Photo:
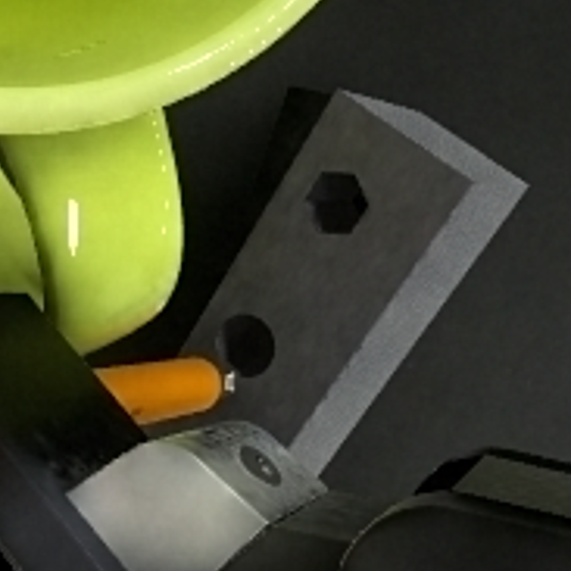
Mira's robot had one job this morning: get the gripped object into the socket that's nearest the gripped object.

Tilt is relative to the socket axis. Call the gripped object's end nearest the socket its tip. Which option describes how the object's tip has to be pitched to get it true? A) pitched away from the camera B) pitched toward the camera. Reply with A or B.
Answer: B
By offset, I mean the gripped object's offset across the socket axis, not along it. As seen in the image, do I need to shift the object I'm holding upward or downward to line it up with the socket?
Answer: upward
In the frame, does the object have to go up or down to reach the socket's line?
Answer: It has to go up in the frame.
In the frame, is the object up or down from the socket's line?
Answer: It's down from the line in the frame.
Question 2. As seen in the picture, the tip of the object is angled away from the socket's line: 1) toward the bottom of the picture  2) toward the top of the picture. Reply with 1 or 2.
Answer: 1
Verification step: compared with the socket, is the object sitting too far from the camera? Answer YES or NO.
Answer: YES
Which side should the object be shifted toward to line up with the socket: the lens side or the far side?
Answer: the lens side
